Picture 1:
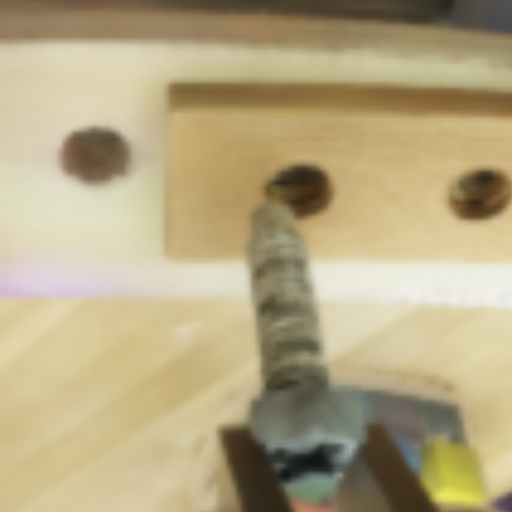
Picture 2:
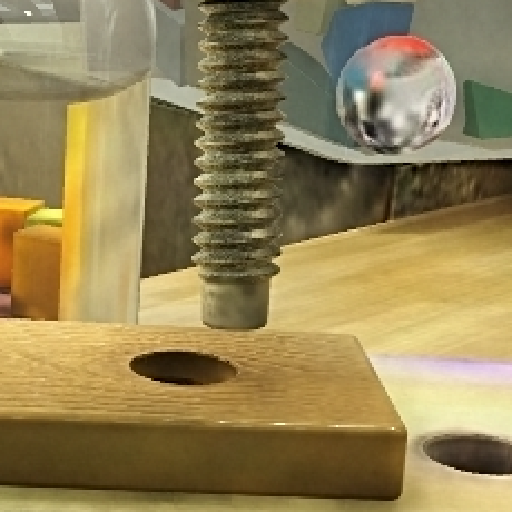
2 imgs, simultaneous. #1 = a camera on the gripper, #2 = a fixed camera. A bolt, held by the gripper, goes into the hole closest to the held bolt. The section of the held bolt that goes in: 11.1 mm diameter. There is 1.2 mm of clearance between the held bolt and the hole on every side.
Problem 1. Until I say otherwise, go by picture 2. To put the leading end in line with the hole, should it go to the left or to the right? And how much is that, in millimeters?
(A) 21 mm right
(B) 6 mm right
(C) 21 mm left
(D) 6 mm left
D
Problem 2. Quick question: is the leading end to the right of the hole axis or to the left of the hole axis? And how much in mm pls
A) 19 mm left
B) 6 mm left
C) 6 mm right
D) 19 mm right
C
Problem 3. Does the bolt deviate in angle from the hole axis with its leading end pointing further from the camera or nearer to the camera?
nearer
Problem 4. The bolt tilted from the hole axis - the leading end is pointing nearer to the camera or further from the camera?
nearer
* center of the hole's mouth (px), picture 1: (299, 193)
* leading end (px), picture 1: (271, 215)
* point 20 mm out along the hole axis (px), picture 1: (313, 272)
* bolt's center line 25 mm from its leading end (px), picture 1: (287, 327)
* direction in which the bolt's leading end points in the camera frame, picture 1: [-0.03, -0.89, 0.45]
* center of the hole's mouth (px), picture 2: (184, 367)
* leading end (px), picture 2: (234, 326)
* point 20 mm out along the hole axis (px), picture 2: (193, 213)
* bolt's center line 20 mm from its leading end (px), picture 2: (239, 169)
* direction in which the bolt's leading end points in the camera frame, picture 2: [-0.03, 1.00, 0.09]
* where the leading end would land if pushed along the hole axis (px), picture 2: (231, 368)
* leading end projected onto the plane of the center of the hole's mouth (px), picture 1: (267, 194)
